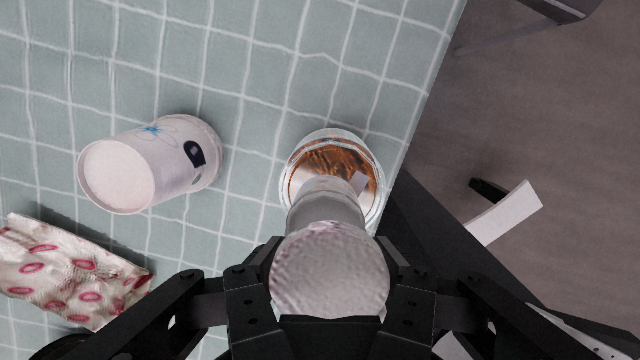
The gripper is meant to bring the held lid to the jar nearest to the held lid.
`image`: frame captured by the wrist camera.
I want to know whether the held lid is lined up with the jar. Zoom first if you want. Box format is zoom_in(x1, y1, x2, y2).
zoom_in(230, 150, 430, 350)
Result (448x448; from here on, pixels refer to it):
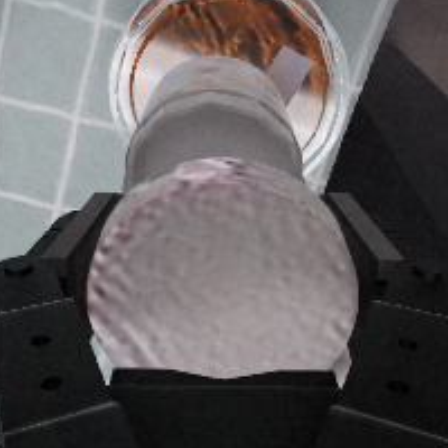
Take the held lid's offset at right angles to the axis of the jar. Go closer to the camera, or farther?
Closer.
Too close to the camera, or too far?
Too far.
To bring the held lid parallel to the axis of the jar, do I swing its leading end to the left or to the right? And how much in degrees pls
right, 1°
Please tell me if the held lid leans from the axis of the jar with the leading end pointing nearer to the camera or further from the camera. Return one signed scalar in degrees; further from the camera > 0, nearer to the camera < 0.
1
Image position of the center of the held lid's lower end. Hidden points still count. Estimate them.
(221, 272)
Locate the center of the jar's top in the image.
(213, 187)
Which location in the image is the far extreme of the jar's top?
(211, 266)
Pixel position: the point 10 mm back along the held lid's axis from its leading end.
(221, 302)
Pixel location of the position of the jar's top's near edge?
(214, 101)
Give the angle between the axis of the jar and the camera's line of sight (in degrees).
29°
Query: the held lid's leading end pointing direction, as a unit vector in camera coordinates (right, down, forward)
[0.03, -0.29, 0.96]
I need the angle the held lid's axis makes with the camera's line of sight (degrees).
35°
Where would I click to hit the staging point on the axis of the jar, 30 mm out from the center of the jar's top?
(210, 255)
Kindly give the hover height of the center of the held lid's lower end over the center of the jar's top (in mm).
32.0 mm
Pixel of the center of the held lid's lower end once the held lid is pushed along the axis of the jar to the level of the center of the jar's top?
(221, 197)
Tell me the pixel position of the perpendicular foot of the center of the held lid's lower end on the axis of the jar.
(210, 260)
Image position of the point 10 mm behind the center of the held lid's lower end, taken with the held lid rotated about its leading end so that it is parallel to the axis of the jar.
(221, 303)
